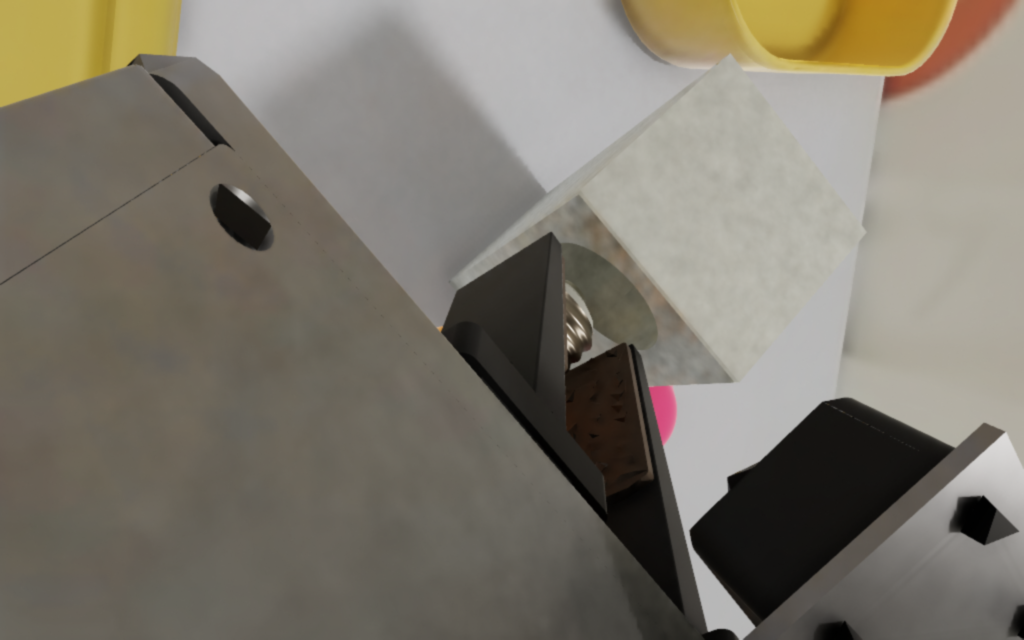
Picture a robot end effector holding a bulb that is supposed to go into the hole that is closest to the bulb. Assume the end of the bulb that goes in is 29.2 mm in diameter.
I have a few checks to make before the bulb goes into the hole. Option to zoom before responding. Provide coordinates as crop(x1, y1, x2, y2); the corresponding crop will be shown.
crop(460, 160, 730, 430)
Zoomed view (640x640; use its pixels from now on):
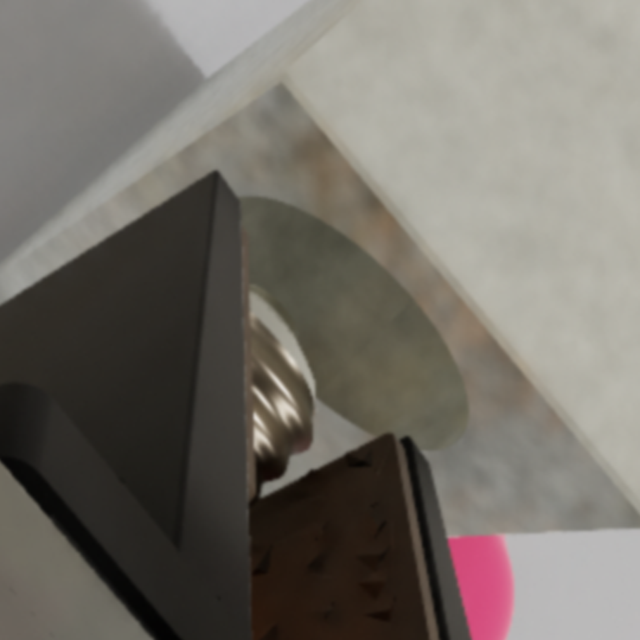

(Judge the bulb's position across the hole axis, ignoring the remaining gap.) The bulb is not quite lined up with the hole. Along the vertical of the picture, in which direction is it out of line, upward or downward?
Upward

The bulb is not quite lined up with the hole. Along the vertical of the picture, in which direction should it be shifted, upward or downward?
Downward

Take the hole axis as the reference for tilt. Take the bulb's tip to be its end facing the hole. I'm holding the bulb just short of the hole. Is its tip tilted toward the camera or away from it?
Toward the camera.

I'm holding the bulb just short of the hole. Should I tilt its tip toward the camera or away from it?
Away from the camera.

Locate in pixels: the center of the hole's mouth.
(333, 327)

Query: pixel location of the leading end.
(275, 306)

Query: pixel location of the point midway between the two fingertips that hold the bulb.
(214, 394)

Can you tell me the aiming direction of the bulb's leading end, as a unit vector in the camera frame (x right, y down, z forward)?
[0.70, -0.68, 0.23]

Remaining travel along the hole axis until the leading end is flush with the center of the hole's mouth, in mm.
3.1 mm

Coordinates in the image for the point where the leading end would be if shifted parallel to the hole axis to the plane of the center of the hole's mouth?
(295, 287)
